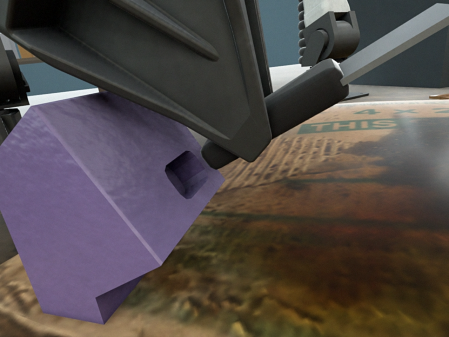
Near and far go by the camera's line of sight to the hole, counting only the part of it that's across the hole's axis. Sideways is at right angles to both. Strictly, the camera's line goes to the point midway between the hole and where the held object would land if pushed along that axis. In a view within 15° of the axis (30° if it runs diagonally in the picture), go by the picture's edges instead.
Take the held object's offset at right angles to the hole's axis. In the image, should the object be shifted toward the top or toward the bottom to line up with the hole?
Toward the bottom
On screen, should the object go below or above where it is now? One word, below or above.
below
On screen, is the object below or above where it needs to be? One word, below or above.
above
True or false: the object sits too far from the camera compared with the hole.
True
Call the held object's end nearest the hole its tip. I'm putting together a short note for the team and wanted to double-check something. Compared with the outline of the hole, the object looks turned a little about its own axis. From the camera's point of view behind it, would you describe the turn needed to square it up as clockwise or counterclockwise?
Clockwise
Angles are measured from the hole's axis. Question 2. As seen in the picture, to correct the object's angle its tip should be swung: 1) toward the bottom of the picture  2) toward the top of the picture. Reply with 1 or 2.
1
